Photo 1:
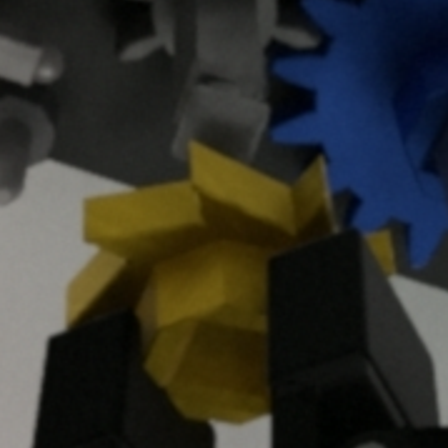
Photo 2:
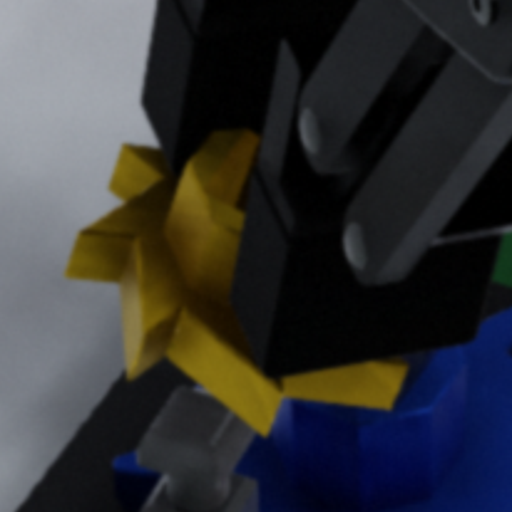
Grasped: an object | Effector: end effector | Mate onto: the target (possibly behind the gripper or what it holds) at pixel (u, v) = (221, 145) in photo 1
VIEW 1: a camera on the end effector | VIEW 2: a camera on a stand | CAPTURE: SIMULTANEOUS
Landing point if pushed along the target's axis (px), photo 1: (222, 186)
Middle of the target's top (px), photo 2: (195, 414)
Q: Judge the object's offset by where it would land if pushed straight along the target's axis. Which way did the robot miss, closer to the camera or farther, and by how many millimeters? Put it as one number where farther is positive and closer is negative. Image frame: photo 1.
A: +5 mm
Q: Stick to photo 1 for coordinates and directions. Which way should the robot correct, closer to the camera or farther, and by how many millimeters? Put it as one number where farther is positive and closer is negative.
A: -5 mm
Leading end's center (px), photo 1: (225, 257)
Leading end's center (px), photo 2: (246, 299)
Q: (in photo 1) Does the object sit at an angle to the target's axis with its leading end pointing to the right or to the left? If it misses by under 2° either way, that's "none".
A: none
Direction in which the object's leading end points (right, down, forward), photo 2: [-0.18, 0.68, 0.71]
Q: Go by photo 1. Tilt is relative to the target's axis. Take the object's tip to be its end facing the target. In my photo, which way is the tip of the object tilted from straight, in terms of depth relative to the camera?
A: Toward the camera
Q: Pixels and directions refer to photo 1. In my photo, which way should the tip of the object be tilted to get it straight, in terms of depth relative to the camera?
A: Away from the camera
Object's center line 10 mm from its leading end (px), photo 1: (230, 335)
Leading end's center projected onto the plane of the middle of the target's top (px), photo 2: (249, 417)
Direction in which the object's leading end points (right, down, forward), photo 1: [-0.03, -0.71, 0.70]
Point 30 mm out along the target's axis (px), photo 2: (184, 162)
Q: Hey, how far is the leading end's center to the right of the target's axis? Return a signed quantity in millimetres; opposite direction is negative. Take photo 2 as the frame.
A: +5
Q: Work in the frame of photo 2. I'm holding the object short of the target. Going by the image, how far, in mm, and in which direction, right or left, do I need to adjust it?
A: 5 mm, left
